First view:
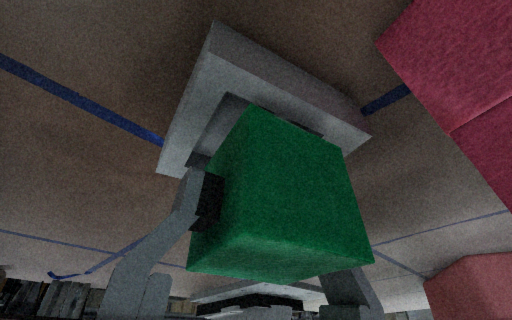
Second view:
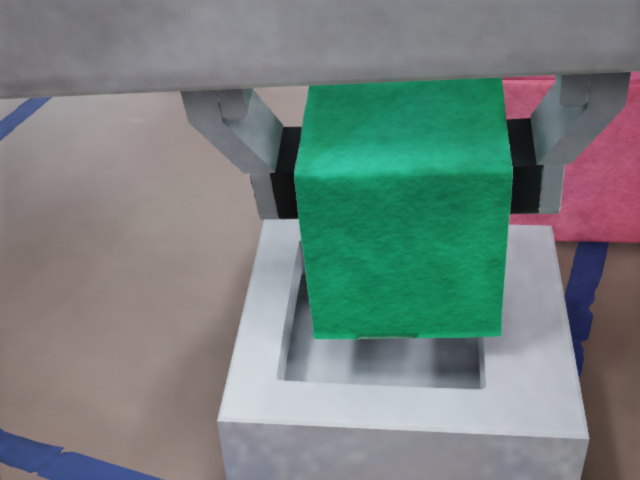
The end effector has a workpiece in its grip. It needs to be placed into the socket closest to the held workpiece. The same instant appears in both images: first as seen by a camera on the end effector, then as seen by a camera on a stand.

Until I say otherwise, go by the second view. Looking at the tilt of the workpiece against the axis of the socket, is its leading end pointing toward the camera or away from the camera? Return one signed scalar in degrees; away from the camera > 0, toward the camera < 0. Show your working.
If it were straight, the workpiece would be seen about 50° from end-on
It's seen about 48° from end-on
Its back end leans 50 - 48 = 2° toward the camera, so its leading end points away from the camera
Answer: 2
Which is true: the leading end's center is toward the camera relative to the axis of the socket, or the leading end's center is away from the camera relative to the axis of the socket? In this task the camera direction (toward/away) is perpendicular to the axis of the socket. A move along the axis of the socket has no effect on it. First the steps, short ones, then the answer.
The second view: leading end at (406, 268), socket at (384, 307)
The first view: leading end at (266, 160), socket at (249, 152)
Let g be the gap along the axis, d the offset away from the second view's camera, and s the offset to the right in the second view
s ≈ 5.9 mm
In the second view it looks 10.4 mm out along the axis: 0.74 g + 0.68 d - 0.01 s = 10.4
In the first view it looks 4.1 mm out along the axis: 0.76 g - 0.57 d + 0.32 s = 4.1
Solving: g = 8.0 mm, d = 6.7 mm
Answer: away
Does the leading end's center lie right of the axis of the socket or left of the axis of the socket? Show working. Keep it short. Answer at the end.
Leading end at (406, 268), socket at (384, 307)
Gap along the axis ≈ 8.0 mm
Pushed straight in, it lands at (406, 291)
Its miss has a component of 21.8 px right
Scale that way ≈ 3.72 px/mm
Offset = 21.8 / 3.72 = 5.9 mm
Answer: right
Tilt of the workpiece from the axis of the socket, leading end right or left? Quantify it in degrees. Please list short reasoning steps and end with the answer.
Leading end at (406, 268)
50 mm back along its center line: (395, 107)
If it were straight, that would be at (411, 104)
The difference has a component of 16.1 px left
At about 4.32 px/mm, that's 16.1 / 4.32 = 3.7 mm
Its back end leans asin(3.7 / 50) = 4° that way, so its leading end points right
Answer: right, 4 degrees
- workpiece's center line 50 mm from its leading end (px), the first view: (264, 270)
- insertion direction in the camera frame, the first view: [-0.03, -0.78, 0.62]
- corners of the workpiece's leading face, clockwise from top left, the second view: (327, 211), (490, 206), (502, 337), (311, 340)
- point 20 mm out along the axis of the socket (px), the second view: (384, 248)
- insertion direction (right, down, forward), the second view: [0.04, 0.78, 0.62]
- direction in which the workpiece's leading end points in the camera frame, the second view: [0.11, 0.77, 0.63]
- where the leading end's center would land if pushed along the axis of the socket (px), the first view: (265, 147)
